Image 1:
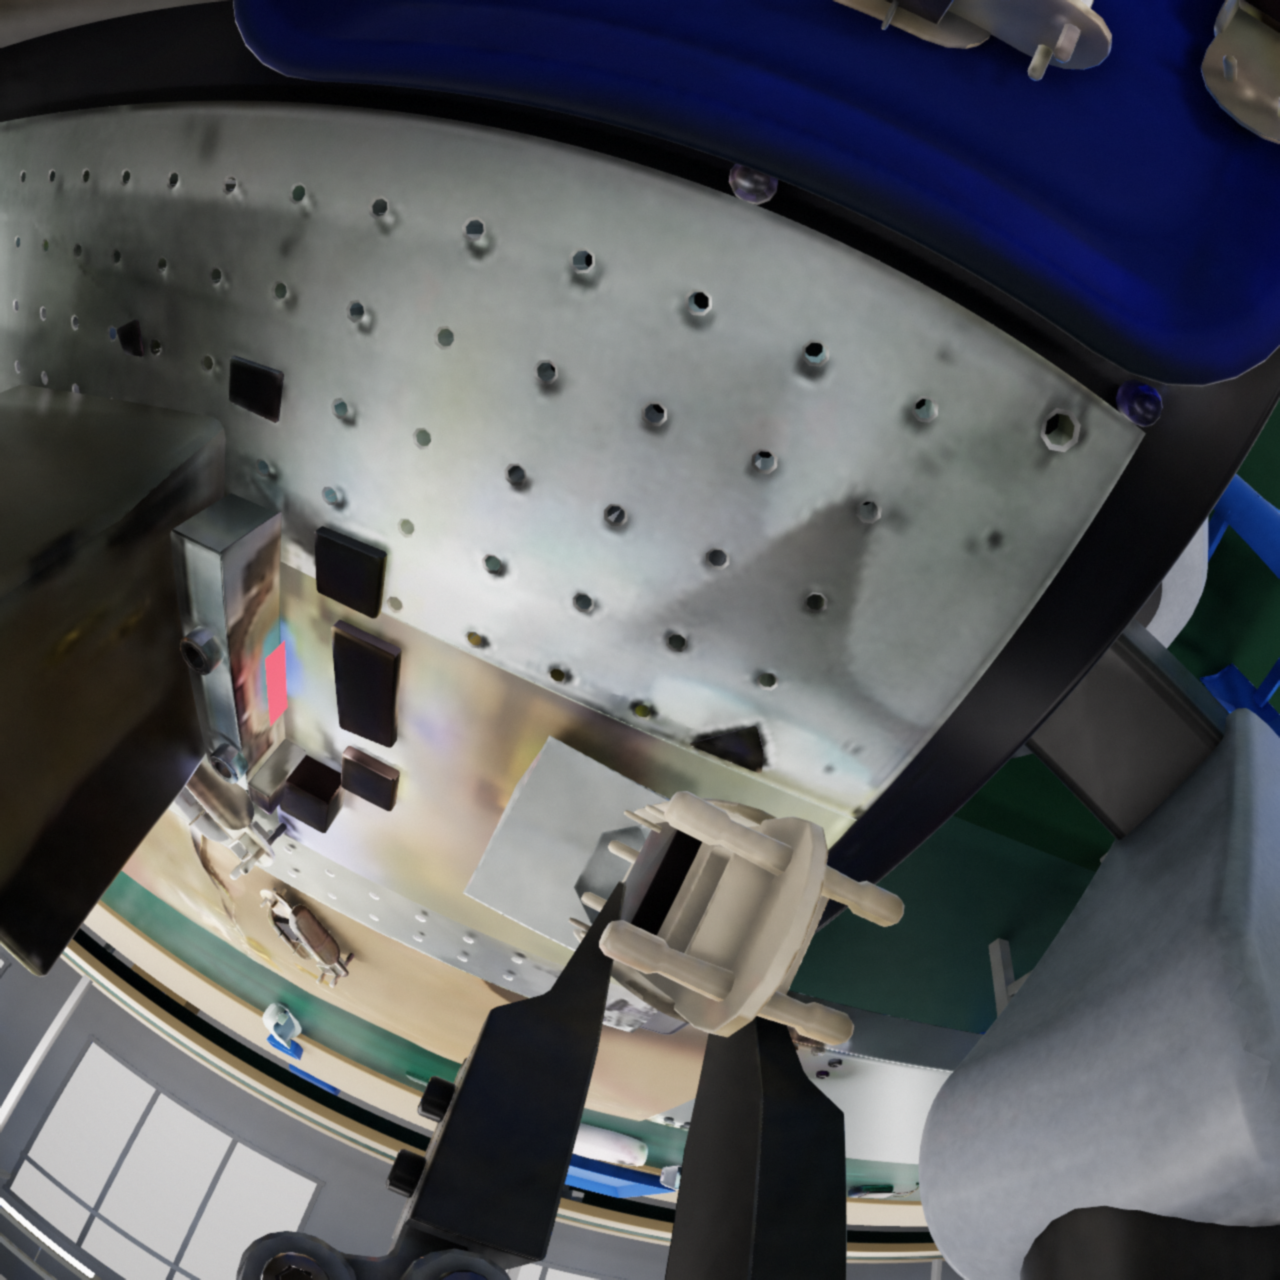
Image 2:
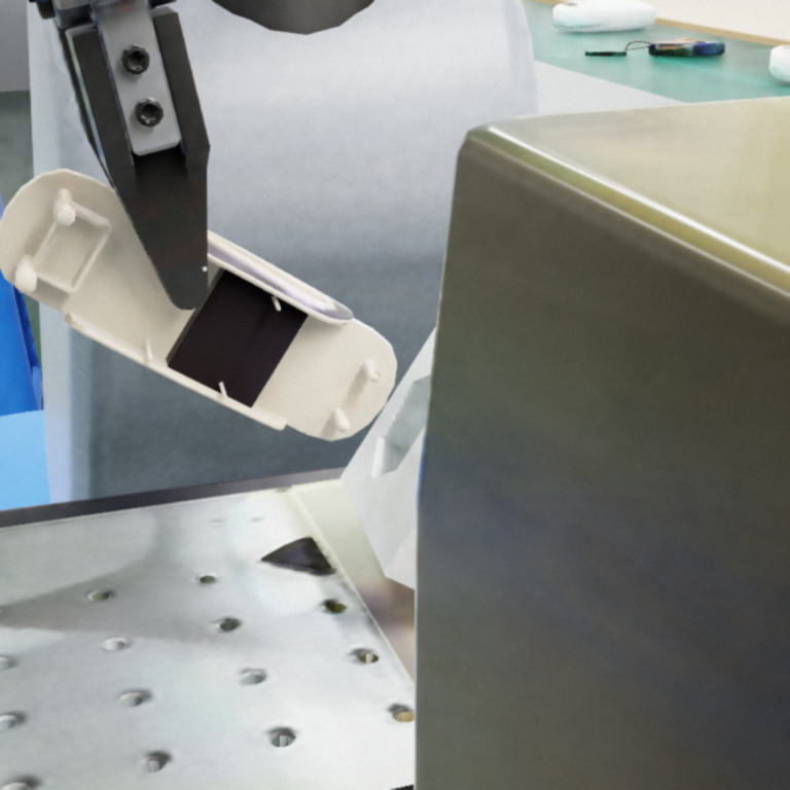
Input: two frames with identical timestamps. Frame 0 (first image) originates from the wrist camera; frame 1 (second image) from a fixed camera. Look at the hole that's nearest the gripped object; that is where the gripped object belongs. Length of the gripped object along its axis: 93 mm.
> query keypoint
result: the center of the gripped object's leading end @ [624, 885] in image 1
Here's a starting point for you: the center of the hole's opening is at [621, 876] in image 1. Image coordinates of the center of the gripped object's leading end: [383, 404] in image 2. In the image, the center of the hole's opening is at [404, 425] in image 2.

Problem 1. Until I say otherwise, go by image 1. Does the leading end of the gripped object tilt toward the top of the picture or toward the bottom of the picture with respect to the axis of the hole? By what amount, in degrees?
0 degrees

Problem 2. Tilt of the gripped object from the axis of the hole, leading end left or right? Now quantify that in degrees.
0 degrees

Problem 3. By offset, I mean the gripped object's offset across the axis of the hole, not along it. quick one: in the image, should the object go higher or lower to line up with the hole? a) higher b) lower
a

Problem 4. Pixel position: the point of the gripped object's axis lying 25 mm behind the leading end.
[647, 893]

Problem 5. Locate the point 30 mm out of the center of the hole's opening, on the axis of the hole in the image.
[647, 882]

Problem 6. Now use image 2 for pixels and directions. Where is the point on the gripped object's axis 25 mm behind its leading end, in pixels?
[290, 356]

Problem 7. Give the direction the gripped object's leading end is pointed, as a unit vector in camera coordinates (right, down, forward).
[0.82, 0.43, 0.38]

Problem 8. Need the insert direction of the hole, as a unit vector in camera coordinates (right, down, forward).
[0.82, 0.42, 0.38]

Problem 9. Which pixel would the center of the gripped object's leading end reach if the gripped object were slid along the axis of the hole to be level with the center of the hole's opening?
[408, 417]

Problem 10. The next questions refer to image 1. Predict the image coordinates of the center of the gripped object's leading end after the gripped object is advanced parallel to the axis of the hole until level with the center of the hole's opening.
[619, 883]

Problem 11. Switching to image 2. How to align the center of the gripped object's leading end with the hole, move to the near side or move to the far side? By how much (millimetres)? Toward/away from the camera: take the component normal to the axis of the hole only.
Far side, 0.1 mm

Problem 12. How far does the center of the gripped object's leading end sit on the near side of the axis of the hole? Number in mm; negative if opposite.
0.1
